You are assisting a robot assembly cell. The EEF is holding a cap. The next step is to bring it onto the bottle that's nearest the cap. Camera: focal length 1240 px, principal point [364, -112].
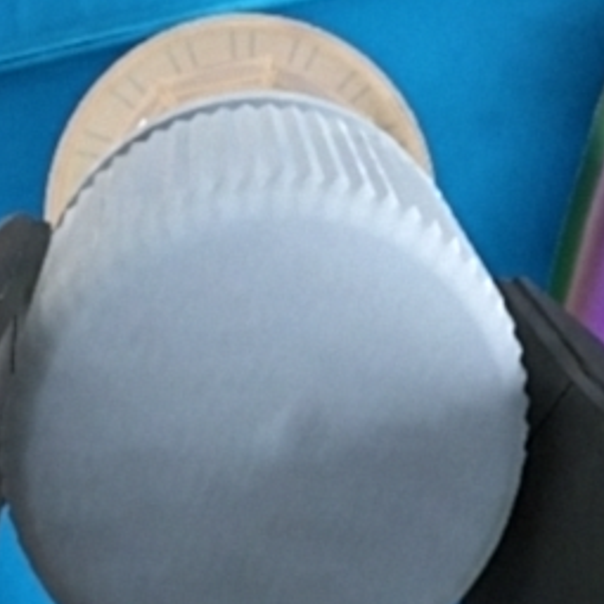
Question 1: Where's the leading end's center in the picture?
[254, 296]
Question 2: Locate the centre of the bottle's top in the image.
[243, 212]
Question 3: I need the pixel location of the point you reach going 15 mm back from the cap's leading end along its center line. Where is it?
[264, 384]
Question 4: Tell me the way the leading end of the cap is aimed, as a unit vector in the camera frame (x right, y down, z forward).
[-0.13, -0.05, 0.99]
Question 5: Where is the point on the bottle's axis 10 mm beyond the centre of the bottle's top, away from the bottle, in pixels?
[243, 214]
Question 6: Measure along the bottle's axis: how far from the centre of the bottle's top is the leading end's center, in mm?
Hard to tell from nearly end-on: roughly 0 to 11 mm. A side view would settle it.
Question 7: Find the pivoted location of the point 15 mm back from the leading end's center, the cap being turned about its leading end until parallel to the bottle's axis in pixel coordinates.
[256, 315]
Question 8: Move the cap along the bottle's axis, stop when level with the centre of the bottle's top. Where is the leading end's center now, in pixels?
[253, 288]
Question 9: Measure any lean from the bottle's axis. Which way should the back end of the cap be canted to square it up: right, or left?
It should be canted left.
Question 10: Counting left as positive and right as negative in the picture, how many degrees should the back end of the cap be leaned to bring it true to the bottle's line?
2°
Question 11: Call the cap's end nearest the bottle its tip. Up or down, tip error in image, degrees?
Up 16°
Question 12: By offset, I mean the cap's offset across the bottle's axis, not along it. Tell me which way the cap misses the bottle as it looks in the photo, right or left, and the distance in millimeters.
Right, 1 millimeter
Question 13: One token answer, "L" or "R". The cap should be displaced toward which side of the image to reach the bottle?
L
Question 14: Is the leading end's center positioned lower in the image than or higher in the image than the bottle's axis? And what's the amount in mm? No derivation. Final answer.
6 mm lower
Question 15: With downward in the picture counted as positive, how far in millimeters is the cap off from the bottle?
+6 mm
